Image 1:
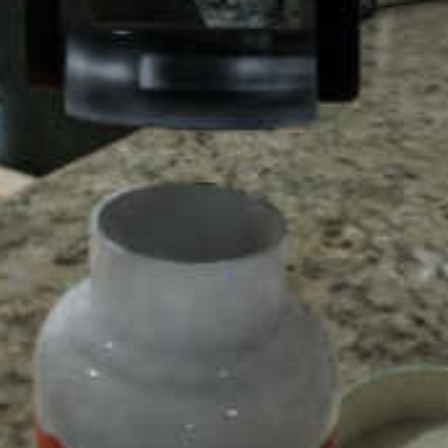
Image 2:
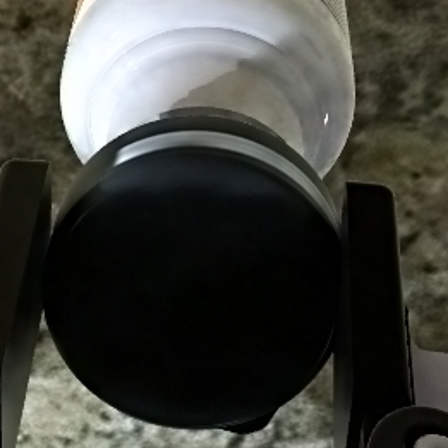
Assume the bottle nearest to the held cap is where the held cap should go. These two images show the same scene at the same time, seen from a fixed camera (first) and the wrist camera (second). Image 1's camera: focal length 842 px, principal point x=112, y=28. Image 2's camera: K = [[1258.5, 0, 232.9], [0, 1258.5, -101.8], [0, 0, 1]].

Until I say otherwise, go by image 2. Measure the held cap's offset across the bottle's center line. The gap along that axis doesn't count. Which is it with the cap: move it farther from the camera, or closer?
Move it farther from the camera, 4 mm.
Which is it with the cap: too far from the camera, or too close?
Too close to the camera, 4 mm.
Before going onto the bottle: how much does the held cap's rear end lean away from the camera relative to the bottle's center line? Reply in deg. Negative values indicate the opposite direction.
-12
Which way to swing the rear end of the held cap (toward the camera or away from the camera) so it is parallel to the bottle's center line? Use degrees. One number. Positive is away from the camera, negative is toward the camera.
+12
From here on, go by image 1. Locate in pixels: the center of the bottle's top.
x=187, y=219
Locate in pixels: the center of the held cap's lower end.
x=190, y=114
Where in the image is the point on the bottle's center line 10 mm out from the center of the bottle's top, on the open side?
x=188, y=160
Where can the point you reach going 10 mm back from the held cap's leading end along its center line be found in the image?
x=191, y=52
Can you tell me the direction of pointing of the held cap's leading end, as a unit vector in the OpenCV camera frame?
[-0.02, 1.00, 0.01]
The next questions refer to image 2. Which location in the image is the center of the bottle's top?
x=202, y=191
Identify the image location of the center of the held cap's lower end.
x=198, y=246
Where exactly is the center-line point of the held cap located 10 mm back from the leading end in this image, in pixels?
x=195, y=285
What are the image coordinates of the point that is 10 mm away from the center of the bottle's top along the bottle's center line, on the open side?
x=199, y=236
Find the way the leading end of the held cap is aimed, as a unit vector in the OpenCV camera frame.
[0.01, -0.24, 0.97]
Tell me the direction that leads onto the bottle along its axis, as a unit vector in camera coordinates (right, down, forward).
[0.01, -0.44, 0.90]
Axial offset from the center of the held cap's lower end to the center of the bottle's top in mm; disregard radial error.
16 mm
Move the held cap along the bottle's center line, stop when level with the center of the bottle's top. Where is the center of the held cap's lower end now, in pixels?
x=202, y=172
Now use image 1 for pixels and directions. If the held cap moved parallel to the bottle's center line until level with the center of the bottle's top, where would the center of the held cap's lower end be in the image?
x=188, y=209
